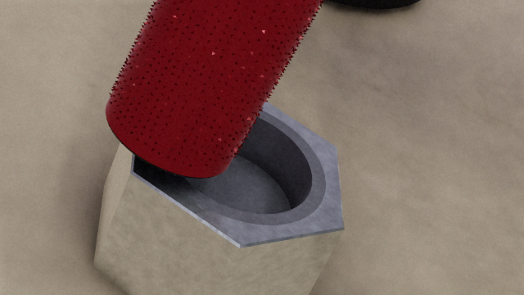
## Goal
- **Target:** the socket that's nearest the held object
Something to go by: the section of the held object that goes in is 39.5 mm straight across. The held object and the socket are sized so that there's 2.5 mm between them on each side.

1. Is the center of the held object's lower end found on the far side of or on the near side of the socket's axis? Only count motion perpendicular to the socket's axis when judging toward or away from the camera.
near side
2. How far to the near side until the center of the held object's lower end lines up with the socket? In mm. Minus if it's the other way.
-12.2
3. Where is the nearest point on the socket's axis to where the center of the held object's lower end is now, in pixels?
(248, 141)
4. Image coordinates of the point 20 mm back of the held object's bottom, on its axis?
(197, 78)
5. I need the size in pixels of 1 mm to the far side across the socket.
2.1
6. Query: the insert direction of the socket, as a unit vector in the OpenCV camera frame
[-0.34, 0.73, 0.60]
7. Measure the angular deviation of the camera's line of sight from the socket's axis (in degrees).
52.6
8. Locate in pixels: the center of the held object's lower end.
(167, 135)
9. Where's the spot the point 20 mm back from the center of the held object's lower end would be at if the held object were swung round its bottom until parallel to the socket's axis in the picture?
(190, 80)
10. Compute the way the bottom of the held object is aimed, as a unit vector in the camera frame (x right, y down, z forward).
[-0.44, 0.76, 0.47]
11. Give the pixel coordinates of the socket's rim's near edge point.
(222, 204)
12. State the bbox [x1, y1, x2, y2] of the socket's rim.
[166, 107, 311, 214]
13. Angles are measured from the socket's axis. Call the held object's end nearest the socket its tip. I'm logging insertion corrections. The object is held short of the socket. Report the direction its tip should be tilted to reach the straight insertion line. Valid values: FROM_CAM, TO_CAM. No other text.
FROM_CAM
